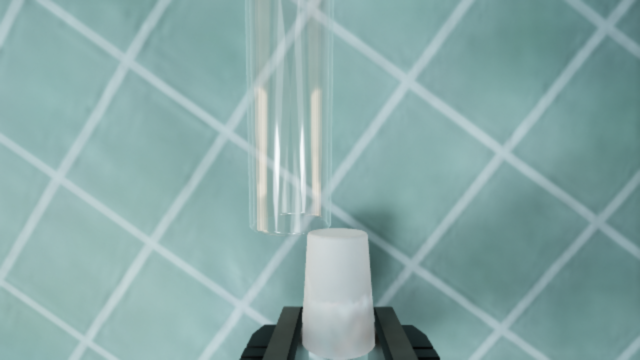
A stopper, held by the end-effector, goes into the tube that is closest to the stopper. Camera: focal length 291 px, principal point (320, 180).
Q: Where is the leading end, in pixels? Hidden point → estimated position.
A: (337, 231)
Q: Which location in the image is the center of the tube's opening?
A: (290, 224)
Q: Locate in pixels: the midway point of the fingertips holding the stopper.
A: (338, 352)
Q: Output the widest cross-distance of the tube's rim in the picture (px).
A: 74 px
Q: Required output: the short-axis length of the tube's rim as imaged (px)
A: 20 px
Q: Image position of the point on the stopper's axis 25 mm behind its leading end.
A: (338, 327)
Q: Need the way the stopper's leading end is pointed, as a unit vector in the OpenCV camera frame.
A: [-0.01, -1.00, 0.02]
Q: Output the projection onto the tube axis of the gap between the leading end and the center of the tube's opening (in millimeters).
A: 3 mm
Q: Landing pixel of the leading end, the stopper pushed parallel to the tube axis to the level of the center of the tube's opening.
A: (337, 219)
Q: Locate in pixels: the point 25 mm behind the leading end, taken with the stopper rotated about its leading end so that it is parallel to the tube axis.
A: (336, 320)
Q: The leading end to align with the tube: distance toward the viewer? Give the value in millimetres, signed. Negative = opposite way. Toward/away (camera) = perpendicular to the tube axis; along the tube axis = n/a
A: 5
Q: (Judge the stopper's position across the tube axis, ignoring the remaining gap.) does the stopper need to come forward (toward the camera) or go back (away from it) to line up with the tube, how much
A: forward, 5 mm
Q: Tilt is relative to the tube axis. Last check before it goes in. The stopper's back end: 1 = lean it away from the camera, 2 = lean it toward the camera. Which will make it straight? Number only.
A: 1
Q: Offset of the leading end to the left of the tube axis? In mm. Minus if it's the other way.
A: -12
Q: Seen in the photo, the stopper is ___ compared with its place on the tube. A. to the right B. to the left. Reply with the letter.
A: A
